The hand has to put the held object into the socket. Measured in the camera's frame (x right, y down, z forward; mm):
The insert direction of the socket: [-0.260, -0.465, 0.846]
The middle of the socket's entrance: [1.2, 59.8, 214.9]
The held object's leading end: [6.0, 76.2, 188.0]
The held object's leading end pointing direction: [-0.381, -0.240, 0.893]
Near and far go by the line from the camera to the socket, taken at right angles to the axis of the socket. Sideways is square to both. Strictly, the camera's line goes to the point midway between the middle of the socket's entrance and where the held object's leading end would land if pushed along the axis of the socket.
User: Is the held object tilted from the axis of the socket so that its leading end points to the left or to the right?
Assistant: left

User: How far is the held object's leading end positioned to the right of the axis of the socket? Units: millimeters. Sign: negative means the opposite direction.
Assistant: -3.7

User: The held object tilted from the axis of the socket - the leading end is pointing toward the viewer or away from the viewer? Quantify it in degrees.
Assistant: away, 10°

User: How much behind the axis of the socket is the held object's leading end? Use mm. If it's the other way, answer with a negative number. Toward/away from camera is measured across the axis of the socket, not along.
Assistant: +0.5
